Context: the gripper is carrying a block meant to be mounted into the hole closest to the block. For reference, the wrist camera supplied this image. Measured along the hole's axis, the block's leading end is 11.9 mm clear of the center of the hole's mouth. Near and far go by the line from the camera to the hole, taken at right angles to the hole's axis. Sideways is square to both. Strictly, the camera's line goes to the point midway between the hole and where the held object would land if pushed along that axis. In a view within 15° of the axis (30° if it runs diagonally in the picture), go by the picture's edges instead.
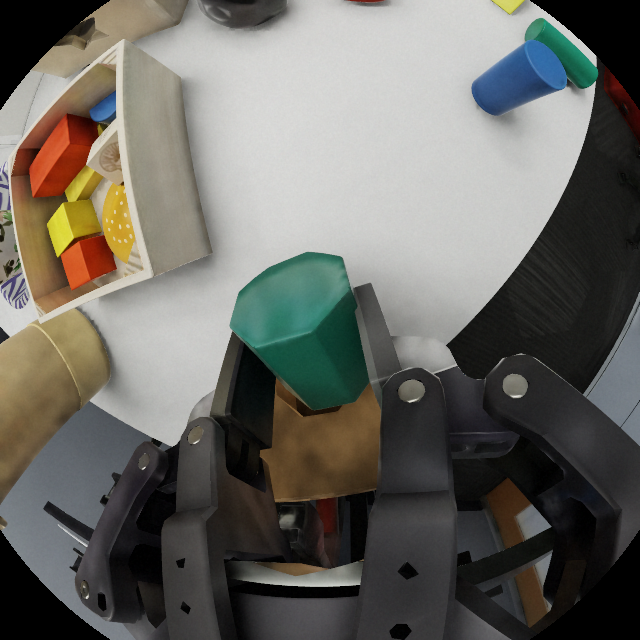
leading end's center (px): (328, 365)
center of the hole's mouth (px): (312, 373)
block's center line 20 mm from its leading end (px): (308, 334)
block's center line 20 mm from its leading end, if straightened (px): (311, 339)
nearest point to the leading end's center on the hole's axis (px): (303, 361)
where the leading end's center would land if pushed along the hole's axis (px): (336, 377)
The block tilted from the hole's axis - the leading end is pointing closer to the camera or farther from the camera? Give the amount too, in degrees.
7.3 degrees closer
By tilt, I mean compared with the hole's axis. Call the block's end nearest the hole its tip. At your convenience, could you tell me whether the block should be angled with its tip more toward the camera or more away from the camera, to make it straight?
Away
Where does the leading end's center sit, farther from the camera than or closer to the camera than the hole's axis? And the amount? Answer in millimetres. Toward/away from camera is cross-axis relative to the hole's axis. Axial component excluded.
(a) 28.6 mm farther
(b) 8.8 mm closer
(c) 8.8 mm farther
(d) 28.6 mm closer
b
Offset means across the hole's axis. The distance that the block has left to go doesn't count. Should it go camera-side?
No.
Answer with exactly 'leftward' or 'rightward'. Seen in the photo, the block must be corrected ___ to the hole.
leftward
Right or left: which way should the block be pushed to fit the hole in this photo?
It should be pushed to the left.
